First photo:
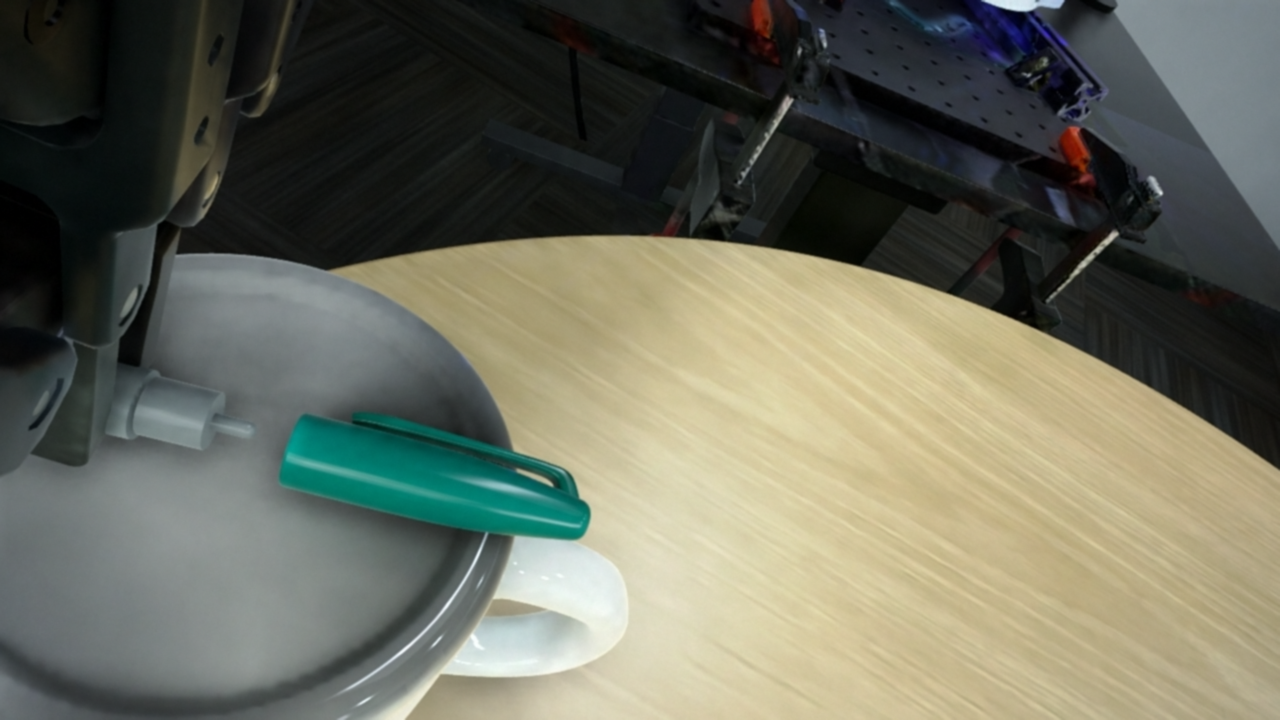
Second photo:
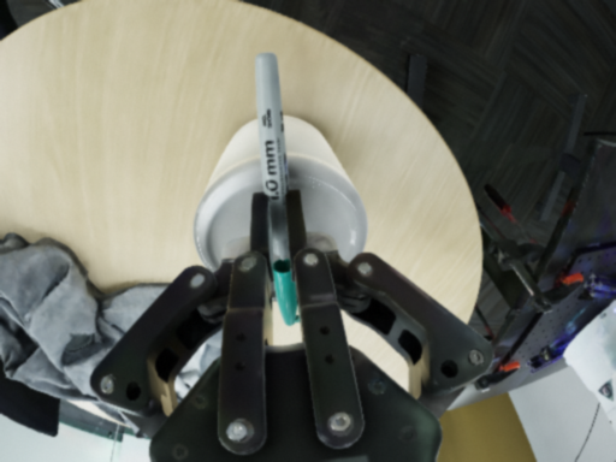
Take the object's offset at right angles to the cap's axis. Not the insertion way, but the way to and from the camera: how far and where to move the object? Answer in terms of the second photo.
1.8 mm farther from the camera
